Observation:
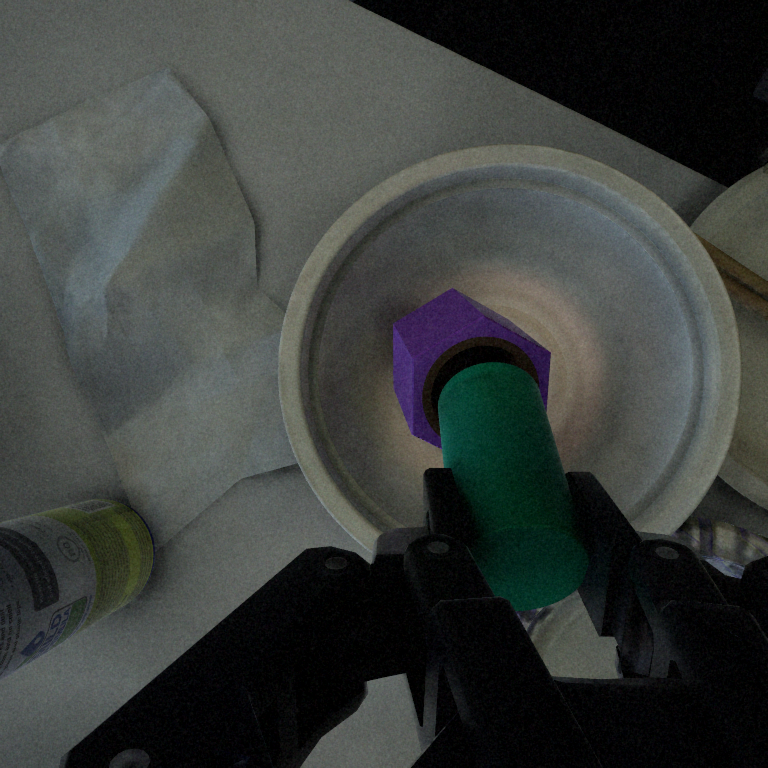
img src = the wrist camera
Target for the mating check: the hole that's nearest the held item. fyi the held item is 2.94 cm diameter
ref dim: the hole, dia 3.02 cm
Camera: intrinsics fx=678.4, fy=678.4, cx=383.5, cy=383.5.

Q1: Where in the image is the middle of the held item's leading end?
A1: (488, 403)
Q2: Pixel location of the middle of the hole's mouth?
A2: (481, 394)
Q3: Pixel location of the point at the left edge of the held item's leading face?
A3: (437, 401)
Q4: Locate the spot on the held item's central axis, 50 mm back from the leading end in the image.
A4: (516, 538)
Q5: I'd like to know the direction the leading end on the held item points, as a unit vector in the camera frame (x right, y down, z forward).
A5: [0.00, -0.60, 0.80]
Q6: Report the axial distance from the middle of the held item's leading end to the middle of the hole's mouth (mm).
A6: 7.4 mm
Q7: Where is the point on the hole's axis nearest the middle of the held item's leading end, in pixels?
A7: (487, 403)
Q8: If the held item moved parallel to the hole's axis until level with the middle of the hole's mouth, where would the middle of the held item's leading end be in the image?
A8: (482, 394)
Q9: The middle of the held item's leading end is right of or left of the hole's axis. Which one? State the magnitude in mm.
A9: Right, 0.4 mm
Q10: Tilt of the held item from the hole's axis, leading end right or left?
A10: Right
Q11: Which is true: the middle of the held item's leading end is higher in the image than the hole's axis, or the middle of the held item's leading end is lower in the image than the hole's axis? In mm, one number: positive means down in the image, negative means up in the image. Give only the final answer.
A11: 0.0
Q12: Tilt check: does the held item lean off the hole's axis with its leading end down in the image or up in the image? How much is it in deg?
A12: Up, 18 deg
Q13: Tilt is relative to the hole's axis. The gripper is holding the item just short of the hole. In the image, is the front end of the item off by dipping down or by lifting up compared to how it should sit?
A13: up
